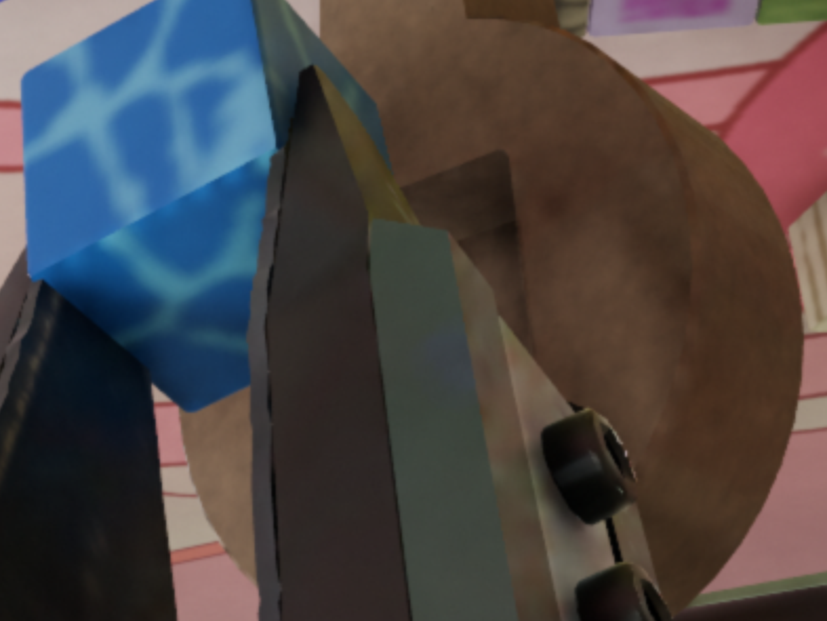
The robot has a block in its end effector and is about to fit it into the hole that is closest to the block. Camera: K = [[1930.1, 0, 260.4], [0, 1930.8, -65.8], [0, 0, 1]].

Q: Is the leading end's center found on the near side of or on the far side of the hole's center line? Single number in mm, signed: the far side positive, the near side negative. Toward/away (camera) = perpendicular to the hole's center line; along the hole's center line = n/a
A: -2.9
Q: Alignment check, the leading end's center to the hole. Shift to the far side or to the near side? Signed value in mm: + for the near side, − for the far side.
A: -2.9
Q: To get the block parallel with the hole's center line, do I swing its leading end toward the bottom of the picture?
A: no
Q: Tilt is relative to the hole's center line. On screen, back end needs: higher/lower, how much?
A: Lower, 13°
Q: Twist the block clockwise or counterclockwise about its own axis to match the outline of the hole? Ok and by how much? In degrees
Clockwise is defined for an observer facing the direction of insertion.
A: clockwise, 13°
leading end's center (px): (287,256)
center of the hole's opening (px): (411,305)
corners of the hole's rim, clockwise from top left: (302,226), (507,146), (537,397), (314,465)
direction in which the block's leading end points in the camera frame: [0.53, 0.61, 0.59]
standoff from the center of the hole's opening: 18.6 mm
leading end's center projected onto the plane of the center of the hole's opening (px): (431,328)
